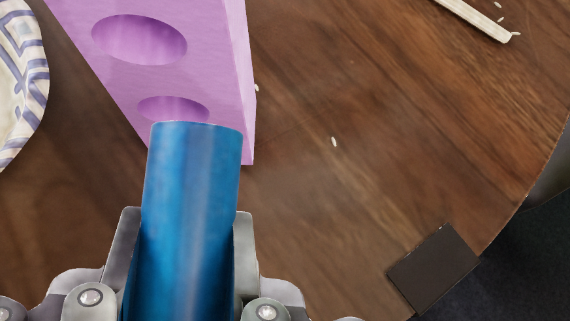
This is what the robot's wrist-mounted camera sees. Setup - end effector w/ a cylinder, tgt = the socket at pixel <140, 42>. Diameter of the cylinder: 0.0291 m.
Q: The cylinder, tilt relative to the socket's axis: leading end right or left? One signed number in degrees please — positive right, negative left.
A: 0
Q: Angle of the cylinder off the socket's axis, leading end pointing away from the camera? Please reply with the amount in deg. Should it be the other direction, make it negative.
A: -13
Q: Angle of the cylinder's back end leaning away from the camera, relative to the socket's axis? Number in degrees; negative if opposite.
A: 13
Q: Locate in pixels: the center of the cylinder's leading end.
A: (198, 129)
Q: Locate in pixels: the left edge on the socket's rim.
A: (91, 35)
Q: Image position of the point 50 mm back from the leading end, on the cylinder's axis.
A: (180, 292)
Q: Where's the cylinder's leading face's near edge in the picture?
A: (202, 121)
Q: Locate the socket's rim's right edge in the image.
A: (187, 48)
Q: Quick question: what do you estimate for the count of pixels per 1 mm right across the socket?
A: 3.1
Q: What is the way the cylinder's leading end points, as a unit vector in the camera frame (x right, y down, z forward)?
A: [0.09, -0.98, 0.16]
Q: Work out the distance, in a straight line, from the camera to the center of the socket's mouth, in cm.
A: 17.8 cm
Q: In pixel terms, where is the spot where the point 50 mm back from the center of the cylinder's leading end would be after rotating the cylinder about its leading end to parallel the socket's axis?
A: (182, 294)
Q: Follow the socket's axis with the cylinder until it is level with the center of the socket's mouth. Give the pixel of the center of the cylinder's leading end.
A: (205, 50)
